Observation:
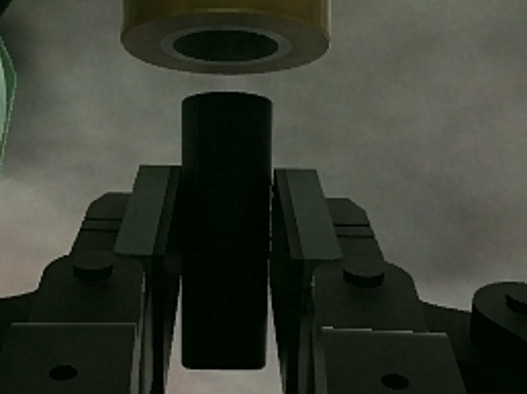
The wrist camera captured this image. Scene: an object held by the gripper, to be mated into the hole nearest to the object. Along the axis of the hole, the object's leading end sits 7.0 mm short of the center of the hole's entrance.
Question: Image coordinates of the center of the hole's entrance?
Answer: [225, 46]
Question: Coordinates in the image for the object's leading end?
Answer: [227, 103]
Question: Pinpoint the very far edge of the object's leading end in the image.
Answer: [227, 113]
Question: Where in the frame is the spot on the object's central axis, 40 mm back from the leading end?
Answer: [223, 346]
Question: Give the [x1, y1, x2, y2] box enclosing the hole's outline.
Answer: [172, 29, 278, 61]
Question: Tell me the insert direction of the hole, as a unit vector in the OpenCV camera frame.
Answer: [0.01, -0.97, 0.26]
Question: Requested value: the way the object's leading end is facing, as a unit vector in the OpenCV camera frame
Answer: [0.02, -0.97, 0.26]
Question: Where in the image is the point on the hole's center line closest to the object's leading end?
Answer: [225, 88]
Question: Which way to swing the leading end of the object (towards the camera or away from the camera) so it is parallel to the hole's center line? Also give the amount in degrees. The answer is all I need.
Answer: 0.0°
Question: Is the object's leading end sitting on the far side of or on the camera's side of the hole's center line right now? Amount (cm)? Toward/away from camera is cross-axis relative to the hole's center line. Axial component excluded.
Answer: Far side, 0.97 cm
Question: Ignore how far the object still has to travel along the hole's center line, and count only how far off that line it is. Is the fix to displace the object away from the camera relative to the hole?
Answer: No
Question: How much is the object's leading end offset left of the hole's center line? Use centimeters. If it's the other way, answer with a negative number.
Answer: -0.04
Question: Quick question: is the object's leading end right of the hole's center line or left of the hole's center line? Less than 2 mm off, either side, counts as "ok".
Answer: ok
